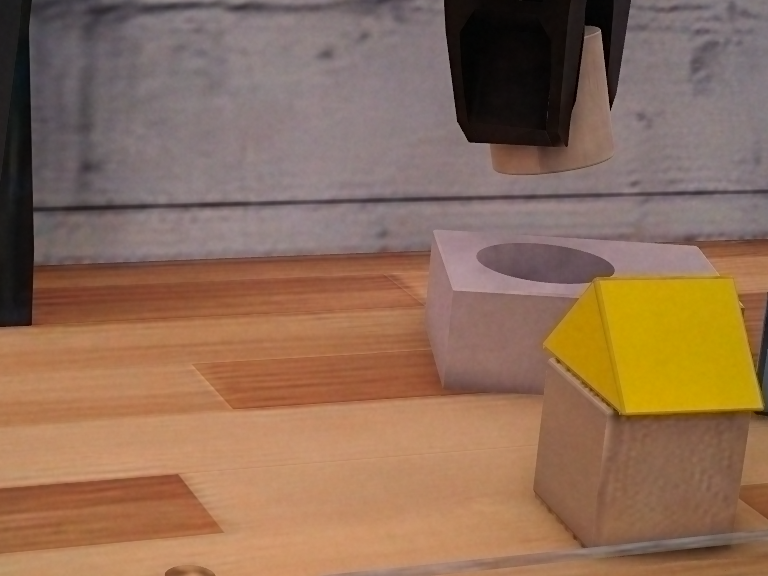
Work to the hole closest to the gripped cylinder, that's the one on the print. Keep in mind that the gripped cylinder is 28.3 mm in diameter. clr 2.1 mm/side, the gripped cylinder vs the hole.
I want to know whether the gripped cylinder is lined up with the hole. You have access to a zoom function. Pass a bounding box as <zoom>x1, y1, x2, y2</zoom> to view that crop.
<zoom>430, 80, 690, 340</zoom>
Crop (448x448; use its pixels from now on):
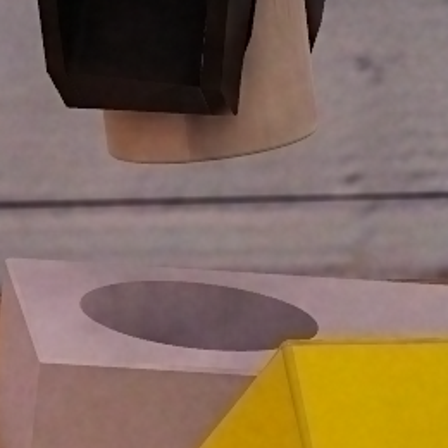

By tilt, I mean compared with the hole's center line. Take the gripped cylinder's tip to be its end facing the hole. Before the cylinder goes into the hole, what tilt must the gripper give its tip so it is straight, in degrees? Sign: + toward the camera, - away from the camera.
-2°

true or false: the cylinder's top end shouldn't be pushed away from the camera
true

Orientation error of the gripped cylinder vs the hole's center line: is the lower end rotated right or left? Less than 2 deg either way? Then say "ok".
right

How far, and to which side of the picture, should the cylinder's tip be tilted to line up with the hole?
13° to the left
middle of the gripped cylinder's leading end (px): x=213, y=141
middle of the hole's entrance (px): x=198, y=314
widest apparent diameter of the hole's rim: 240 px
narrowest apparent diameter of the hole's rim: 66 px
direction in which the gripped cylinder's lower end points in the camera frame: [0.14, 0.96, 0.24]
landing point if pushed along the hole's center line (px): x=193, y=312
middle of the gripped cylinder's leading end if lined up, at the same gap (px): x=218, y=142
